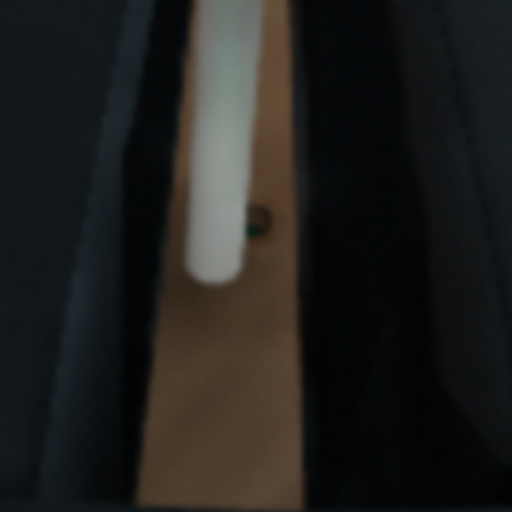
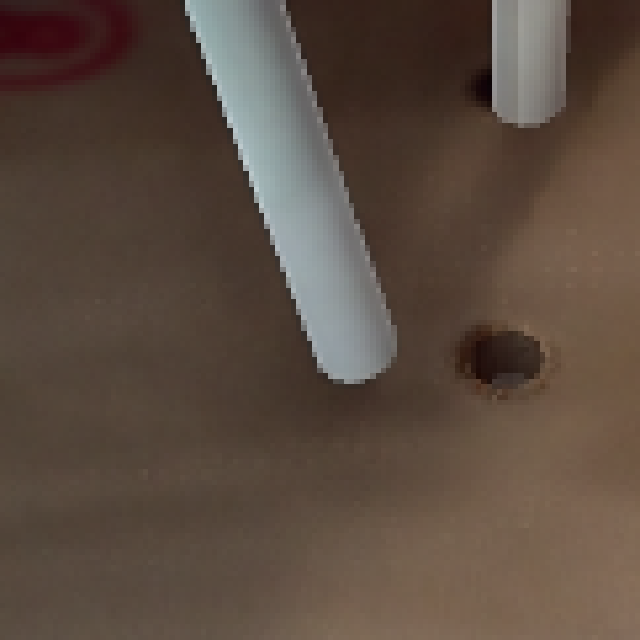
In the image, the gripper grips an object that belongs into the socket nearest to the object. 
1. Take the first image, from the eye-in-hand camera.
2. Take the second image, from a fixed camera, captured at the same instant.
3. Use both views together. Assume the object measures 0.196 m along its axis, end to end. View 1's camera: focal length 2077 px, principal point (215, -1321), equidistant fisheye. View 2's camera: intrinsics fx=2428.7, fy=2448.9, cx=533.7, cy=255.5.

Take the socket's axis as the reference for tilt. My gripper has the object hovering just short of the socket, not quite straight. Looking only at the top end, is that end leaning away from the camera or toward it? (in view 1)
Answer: Toward the camera.
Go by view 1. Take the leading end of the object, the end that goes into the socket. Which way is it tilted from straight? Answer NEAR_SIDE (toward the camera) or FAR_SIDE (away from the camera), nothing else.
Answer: FAR_SIDE
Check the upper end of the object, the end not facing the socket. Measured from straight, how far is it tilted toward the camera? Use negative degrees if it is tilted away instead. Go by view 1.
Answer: 5.9°
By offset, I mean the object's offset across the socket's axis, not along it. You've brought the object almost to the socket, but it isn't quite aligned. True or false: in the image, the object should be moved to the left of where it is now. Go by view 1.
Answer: False
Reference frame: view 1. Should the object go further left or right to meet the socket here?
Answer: right
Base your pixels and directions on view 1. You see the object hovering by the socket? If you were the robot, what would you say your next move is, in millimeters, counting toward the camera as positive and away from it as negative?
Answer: -8 mm
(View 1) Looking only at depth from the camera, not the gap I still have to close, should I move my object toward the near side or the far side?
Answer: Toward the far side.
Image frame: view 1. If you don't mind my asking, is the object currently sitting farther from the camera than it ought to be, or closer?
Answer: closer
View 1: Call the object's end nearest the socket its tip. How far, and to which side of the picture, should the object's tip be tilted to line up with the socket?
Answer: 5.5° to the left
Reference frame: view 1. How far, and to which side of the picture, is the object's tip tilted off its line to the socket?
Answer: 5.5° to the right
